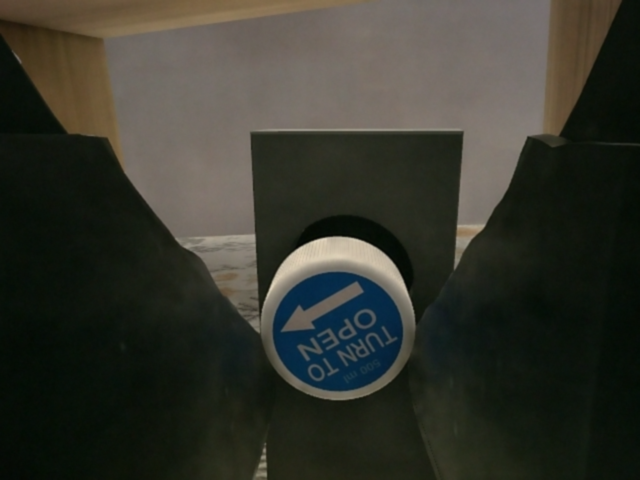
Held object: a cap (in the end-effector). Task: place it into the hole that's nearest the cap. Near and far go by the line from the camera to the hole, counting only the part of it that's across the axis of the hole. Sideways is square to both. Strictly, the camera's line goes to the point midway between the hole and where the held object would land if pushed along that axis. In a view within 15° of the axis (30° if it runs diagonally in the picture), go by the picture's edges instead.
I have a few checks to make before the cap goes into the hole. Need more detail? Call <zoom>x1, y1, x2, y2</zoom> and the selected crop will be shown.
<zoom>210, 160, 480, 430</zoom>
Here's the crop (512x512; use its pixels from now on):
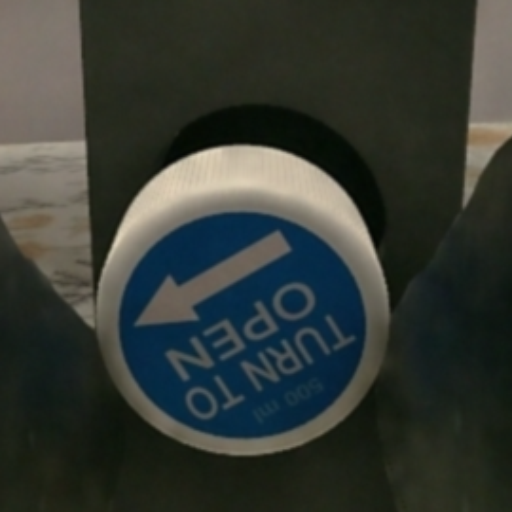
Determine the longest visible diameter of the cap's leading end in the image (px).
259 px
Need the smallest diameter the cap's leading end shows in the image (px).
241 px
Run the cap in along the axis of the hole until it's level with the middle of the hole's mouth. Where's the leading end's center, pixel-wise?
[256, 239]
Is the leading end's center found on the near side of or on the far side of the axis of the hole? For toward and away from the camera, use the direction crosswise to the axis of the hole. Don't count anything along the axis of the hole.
far side
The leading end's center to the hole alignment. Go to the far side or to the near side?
near side
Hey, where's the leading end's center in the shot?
[242, 269]
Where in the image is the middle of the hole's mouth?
[259, 226]
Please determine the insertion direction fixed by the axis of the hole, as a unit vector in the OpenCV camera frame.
[0.21, -0.26, 0.94]
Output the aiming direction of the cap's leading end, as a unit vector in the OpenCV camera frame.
[0.04, -0.25, 0.97]
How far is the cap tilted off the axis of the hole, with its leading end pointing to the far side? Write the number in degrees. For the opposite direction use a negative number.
5
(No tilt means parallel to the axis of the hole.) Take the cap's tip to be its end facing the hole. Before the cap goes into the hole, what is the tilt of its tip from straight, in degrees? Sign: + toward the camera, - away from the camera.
-5°
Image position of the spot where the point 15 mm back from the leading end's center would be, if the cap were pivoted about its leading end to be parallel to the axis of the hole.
[216, 327]
